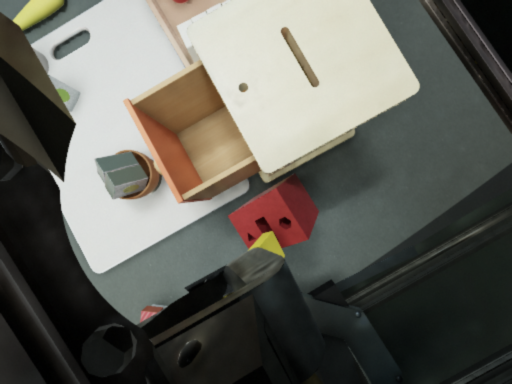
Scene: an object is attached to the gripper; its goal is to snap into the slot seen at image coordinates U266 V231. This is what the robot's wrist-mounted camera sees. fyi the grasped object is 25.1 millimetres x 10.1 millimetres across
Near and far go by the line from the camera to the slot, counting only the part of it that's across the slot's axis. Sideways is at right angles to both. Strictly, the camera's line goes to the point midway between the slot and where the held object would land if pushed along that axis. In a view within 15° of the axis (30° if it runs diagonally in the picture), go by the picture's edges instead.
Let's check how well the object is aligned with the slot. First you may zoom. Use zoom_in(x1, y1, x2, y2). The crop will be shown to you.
zoom_in(230, 190, 330, 290)
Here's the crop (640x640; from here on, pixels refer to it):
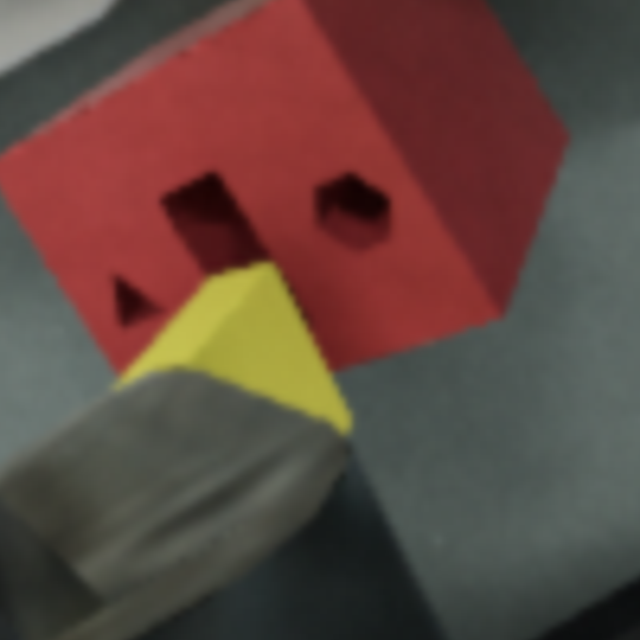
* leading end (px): (284, 344)
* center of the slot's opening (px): (234, 262)
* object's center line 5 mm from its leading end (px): (269, 365)
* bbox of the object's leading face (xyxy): [216, 256, 354, 428]
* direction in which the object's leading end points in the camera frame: [0.48, -0.30, 0.82]
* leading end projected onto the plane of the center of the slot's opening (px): (314, 298)
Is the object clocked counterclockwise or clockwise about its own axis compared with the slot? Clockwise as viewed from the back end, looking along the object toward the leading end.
clockwise
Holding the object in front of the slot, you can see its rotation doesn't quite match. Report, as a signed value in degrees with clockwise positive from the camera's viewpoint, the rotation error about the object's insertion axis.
+7 degrees
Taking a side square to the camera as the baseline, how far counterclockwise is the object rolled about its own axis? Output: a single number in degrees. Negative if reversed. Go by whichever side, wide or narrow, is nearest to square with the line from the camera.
-34
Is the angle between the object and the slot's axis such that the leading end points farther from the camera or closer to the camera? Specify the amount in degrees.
1° closer
